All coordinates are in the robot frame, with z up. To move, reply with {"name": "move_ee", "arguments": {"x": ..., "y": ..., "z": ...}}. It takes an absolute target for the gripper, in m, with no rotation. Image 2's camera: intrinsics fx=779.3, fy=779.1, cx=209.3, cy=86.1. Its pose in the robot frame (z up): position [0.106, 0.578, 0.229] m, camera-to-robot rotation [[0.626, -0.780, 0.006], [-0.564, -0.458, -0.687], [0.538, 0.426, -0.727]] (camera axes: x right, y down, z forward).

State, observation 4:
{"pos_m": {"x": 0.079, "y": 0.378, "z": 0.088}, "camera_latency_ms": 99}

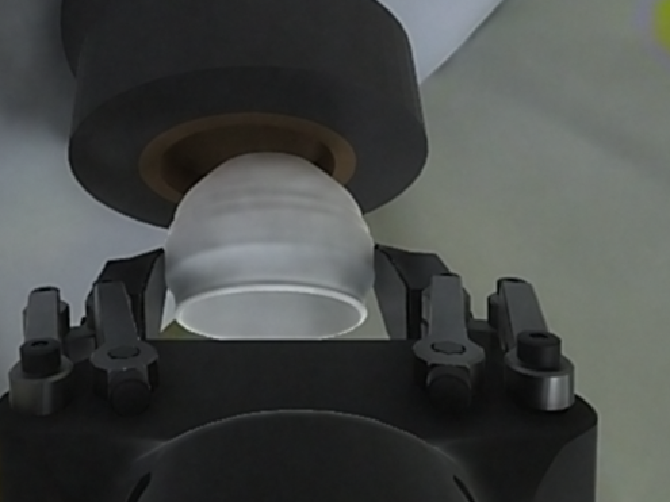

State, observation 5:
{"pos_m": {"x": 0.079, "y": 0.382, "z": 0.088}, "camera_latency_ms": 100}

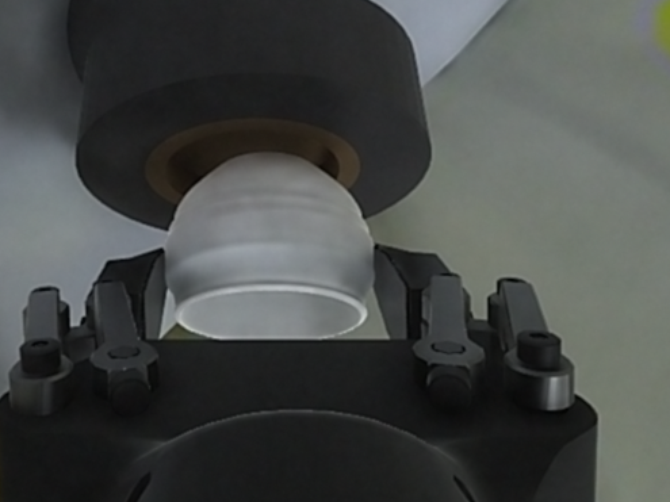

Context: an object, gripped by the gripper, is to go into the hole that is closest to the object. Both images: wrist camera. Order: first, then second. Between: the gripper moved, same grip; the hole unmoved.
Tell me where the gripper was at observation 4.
{"x": 0.079, "y": 0.378, "z": 0.088}
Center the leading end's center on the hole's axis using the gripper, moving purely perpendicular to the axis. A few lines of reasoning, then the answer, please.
Now at {"x": 0.079, "y": 0.382, "z": 0.088}
Move by {"x": -0.006, "y": -0.004, "z": -0.005}
x: 0.079 - 0.006 = 0.073
y: 0.382 - 0.004 = 0.378
z: 0.088 - 0.005 = 0.083
Final answer: {"name": "move_ee", "arguments": {"x": 0.073, "y": 0.378, "z": 0.083}}
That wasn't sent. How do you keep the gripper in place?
{"name": "move_ee", "arguments": {"x": 0.079, "y": 0.382, "z": 0.088}}
